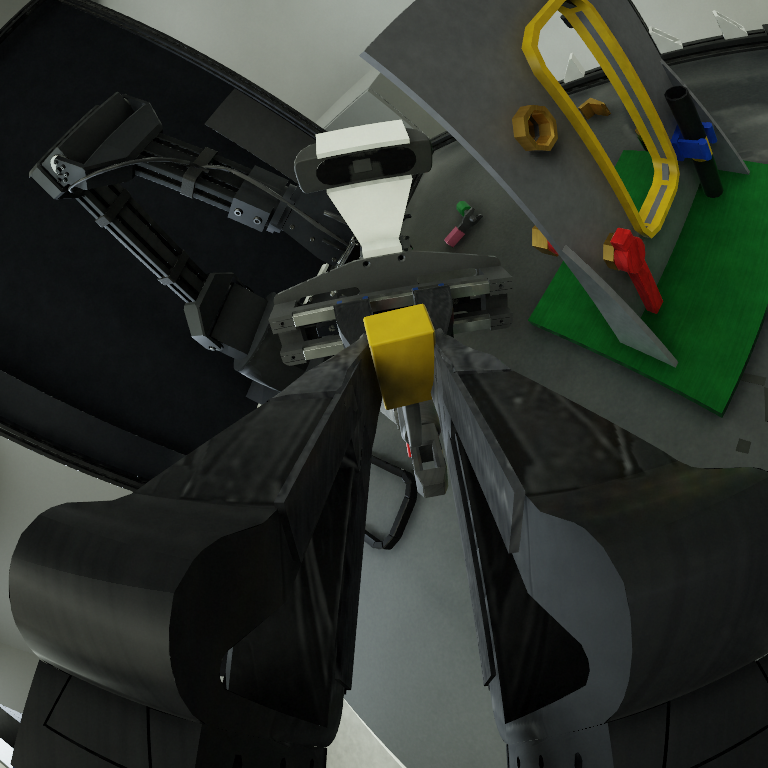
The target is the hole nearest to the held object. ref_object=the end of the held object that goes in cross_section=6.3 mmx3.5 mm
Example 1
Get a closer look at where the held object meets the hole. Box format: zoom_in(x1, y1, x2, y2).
zoom_in(330, 330, 500, 500)
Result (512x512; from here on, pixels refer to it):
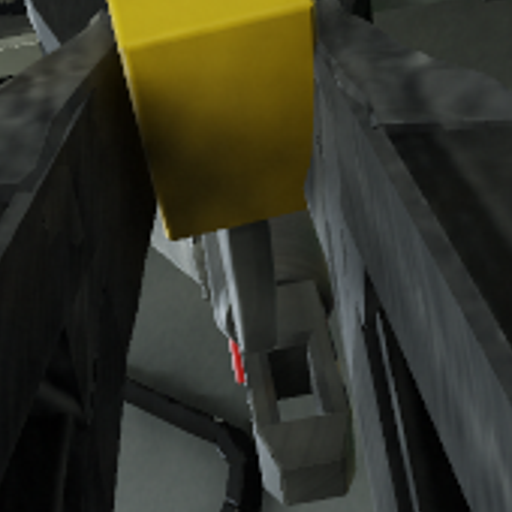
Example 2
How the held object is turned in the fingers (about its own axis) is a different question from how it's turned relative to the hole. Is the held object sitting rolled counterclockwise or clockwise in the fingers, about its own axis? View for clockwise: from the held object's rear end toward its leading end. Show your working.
Across its leading end, its midline runs from (238, 339) to (275, 330)
Square in the fingers, that would run from (238, 336) to (275, 333)
So it's rolled about 11° counterclockwise
Answer: counterclockwise
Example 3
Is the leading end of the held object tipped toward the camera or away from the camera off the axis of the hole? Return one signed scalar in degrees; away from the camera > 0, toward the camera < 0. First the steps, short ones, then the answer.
If it were straight, the held object would be seen about 46° from end-on
It's seen about 27° from end-on
Its rear end leans 46 - 27 = 19° toward the camera, so its leading end points away from the camera
Answer: 19
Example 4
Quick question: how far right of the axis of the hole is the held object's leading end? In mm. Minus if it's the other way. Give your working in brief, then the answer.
Leading end at (256, 334), hole at (293, 375)
Gap along the axis ≈ 3.5 mm
Pushed straight in, it lands at (260, 360)
Its miss has a component of 30.3 px left
Scale that way ≈ 10.54 px/mm
Offset = 30.3 / 10.54 = 2.9 mm
Answer: -2.9
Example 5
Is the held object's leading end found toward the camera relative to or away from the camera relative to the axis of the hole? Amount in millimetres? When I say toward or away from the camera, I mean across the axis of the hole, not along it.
away, 2.6 mm
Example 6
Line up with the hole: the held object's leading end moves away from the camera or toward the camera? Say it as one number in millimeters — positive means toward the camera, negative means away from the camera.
2.6
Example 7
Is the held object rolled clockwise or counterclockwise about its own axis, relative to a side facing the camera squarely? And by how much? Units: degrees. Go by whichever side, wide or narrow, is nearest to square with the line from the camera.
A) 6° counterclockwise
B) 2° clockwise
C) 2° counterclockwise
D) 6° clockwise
A
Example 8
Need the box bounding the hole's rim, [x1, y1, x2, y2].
[262, 335, 326, 418]
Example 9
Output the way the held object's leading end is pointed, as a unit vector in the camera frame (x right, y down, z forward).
[0.13, 0.57, 0.81]
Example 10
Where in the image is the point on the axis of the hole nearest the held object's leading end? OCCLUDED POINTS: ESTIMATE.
(290, 349)
